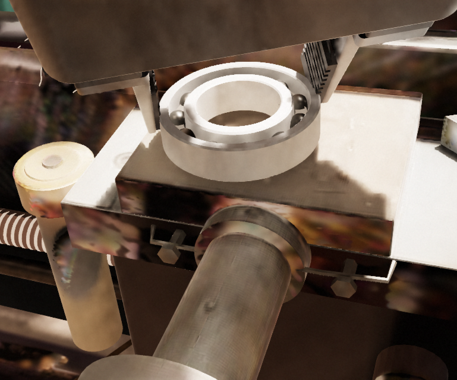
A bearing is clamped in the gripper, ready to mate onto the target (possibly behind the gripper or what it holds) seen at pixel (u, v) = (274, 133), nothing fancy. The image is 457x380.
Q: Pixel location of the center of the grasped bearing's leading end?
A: (240, 133)
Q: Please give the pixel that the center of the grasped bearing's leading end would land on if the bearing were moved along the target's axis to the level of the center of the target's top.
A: (240, 142)
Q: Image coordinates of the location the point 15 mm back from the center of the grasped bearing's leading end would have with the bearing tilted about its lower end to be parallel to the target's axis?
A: (238, 105)
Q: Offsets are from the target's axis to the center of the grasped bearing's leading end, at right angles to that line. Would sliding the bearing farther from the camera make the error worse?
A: No
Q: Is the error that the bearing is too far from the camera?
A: No
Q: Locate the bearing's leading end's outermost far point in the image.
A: (239, 92)
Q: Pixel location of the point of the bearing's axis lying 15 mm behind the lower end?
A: (238, 105)
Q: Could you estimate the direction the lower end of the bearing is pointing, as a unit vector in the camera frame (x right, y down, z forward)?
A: [0.12, 0.77, 0.63]
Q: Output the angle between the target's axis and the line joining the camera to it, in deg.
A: 56.1°
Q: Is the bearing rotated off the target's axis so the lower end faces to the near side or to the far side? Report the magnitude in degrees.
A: Far side, 1.3°
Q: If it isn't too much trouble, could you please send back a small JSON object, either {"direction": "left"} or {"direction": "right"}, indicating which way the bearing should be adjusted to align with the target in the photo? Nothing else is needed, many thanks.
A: {"direction": "right"}
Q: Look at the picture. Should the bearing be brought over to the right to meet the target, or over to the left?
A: right
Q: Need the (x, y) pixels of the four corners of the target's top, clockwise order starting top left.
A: (188, 71), (423, 92), (394, 221), (112, 178)
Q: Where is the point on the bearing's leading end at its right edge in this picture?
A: (320, 129)
